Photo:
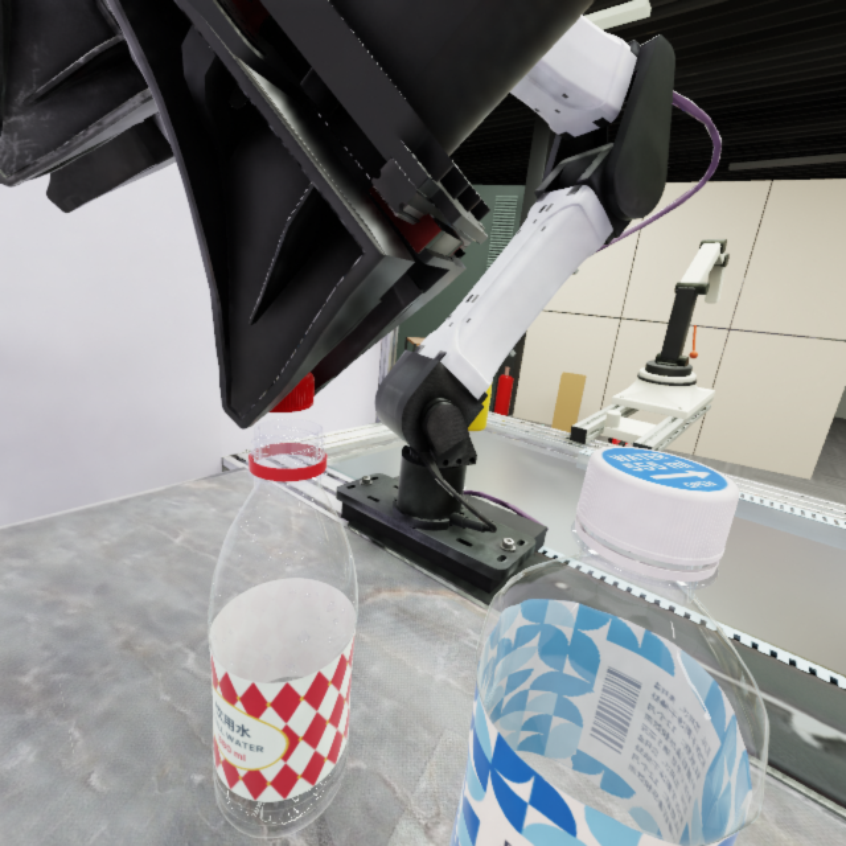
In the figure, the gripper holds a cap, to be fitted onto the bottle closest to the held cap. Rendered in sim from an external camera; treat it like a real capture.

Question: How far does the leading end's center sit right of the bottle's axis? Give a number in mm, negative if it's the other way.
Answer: -5.4
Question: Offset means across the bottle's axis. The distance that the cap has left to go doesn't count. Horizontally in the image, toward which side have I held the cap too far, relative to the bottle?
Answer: The left.
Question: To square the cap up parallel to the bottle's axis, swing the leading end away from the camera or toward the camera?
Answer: toward
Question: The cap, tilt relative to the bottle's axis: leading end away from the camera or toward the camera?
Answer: away
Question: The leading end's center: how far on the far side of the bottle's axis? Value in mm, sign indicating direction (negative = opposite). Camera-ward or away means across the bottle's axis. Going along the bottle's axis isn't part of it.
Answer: 6.8
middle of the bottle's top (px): (289, 427)
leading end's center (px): (274, 400)
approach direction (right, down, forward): [-0.10, 0.96, 0.27]
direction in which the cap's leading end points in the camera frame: [-0.15, 0.94, 0.31]
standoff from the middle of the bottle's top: 8.4 mm
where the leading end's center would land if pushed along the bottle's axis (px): (274, 422)
